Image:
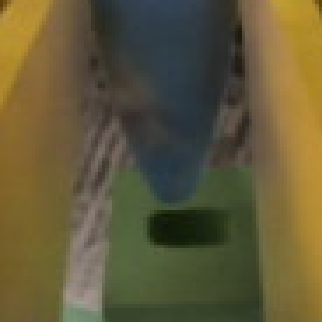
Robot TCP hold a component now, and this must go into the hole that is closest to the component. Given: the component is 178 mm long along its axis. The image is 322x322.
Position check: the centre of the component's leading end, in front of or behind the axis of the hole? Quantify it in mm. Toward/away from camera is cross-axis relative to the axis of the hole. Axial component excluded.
1.8 mm behind

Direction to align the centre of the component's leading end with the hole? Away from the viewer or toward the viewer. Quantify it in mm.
1.8 mm toward

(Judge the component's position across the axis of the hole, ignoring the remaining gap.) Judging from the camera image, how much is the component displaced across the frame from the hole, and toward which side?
2.6 mm toward the left

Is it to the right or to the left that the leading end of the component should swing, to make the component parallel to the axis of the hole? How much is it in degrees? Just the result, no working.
1.1 deg left

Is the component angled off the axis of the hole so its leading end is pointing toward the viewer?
yes

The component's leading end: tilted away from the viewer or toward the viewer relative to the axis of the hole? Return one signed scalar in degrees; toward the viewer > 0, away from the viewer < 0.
3.9
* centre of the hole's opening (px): (190, 227)
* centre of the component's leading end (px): (173, 201)
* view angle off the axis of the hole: 37.6 deg
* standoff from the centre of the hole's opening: 4.7 mm
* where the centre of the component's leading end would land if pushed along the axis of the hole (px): (174, 219)
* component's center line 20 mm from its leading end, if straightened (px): (171, 114)
